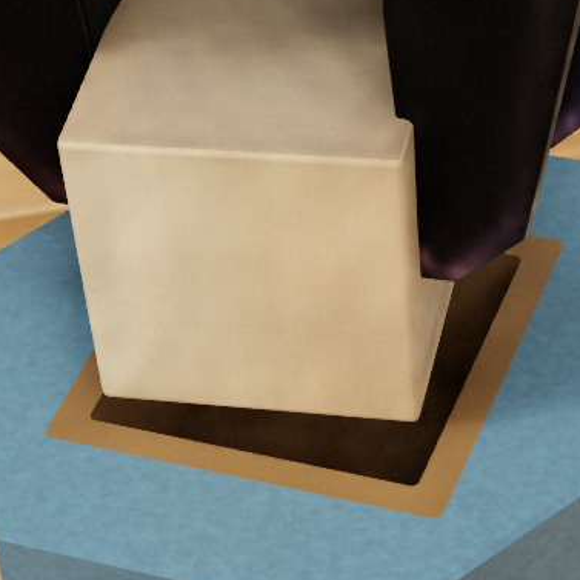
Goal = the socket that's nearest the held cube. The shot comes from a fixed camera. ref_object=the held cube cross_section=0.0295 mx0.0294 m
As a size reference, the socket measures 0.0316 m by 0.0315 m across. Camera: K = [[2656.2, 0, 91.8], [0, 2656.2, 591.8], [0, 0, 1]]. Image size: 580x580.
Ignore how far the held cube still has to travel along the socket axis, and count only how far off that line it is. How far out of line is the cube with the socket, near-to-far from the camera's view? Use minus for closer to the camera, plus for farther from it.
+4.2 mm

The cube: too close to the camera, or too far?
Too far

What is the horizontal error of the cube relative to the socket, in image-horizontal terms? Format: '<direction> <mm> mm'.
left 1.3 mm

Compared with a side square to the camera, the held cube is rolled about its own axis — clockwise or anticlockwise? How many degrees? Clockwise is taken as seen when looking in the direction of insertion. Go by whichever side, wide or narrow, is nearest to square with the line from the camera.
Clockwise, 16.2 degrees

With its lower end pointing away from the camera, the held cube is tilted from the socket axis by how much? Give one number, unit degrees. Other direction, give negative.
-0.4

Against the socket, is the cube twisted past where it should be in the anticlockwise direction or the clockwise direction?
anticlockwise

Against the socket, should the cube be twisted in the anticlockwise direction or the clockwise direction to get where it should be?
clockwise

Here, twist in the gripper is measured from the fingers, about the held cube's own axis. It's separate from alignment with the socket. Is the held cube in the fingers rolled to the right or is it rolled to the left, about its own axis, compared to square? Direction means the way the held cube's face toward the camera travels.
Right

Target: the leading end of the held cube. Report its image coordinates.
(291, 304)

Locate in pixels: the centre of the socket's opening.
(308, 336)

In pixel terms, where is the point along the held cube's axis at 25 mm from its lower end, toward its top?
(268, 88)

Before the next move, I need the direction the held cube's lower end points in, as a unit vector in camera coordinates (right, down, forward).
[0.14, 0.67, 0.73]

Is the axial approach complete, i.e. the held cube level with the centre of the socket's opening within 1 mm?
Yes

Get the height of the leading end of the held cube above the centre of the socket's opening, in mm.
0.5 mm

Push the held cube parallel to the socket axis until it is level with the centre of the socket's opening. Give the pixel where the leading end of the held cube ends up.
(292, 308)
